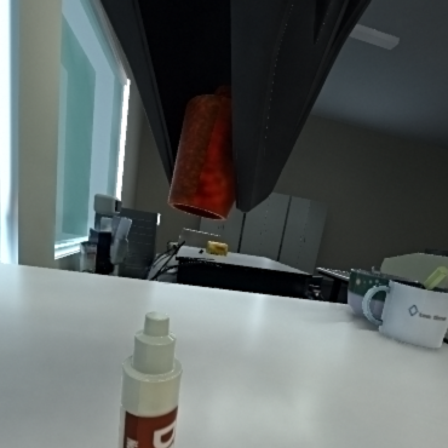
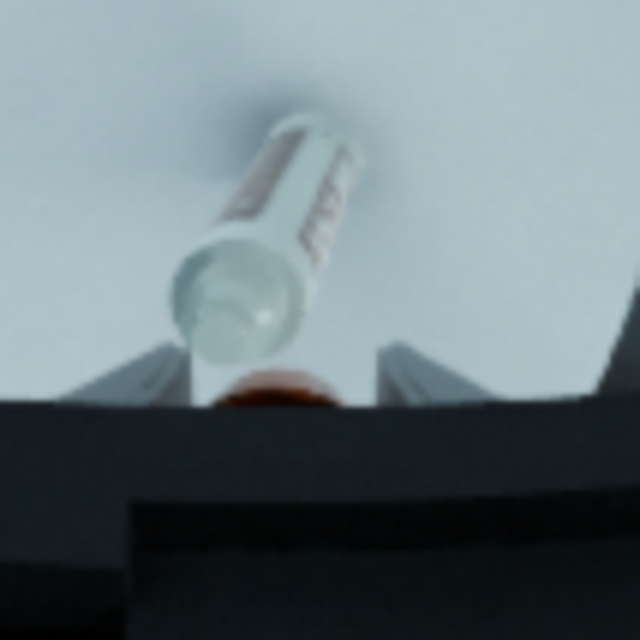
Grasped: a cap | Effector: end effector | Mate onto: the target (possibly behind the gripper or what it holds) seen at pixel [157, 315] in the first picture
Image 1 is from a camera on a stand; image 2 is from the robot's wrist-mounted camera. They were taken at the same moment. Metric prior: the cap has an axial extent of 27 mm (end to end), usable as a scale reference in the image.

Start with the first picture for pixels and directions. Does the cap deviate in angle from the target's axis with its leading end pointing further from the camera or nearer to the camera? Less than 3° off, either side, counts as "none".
Nearer
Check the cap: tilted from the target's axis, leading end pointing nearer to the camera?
Yes
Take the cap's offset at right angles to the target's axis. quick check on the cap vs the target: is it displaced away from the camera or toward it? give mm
toward the camera, 7.2 mm
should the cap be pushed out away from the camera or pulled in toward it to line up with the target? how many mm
pushed out away from the camera, 7.2 mm
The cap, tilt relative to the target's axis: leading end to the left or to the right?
Left
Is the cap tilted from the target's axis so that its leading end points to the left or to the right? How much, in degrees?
6° left
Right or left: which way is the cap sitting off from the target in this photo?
right
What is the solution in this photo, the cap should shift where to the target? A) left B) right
A
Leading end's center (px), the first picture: (197, 212)
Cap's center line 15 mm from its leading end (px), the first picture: (213, 148)
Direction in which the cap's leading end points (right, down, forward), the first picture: [-0.25, 0.96, 0.11]
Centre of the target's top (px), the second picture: (218, 339)
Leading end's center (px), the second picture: (284, 435)
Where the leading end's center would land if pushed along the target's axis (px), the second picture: (305, 348)
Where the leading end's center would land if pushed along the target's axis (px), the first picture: (182, 326)
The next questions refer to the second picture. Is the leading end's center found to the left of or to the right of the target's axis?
Right
